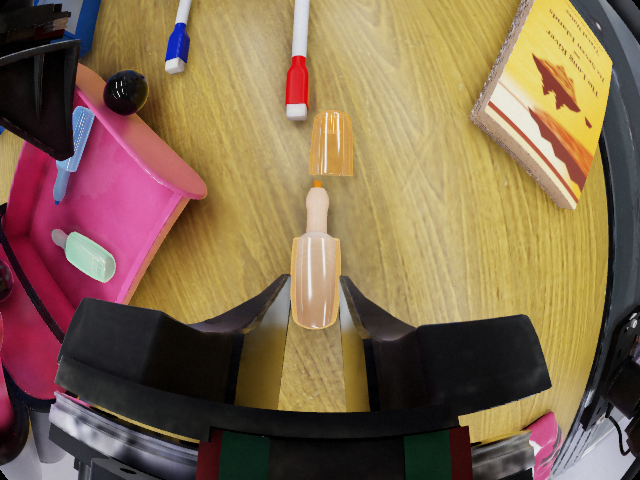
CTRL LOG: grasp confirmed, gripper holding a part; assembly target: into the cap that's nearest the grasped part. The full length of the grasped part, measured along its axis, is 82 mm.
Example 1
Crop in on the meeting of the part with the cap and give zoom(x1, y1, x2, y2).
zoom(250, 150, 360, 260)
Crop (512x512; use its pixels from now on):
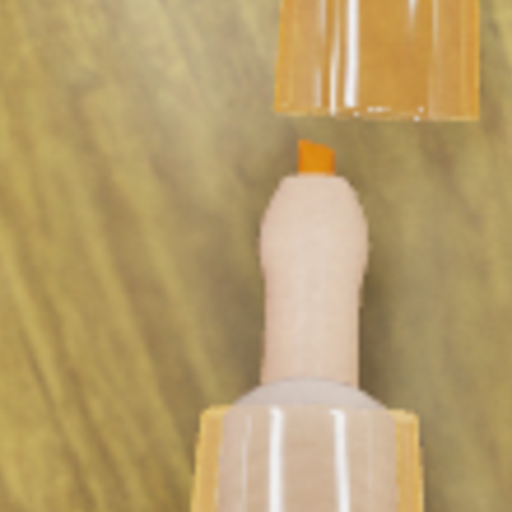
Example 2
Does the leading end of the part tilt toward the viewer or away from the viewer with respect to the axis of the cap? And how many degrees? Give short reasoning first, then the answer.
If it were straight, the part would be seen about 88° from end-on
It's seen about 71° from end-on
Its tail end leans 88 - 71 = 17° toward the viewer, so its leading end points away from the viewer
=> Away, 17 degrees
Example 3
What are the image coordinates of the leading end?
(316, 140)
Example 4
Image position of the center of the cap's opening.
(375, 115)
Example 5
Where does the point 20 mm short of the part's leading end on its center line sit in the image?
(312, 300)
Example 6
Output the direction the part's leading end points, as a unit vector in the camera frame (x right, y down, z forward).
[0.02, -0.99, 0.11]
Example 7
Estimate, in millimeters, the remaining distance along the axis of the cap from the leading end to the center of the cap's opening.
3.4 mm
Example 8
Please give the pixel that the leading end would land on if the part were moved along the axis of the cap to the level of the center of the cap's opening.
(317, 112)
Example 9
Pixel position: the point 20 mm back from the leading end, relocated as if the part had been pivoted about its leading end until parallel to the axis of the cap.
(310, 303)
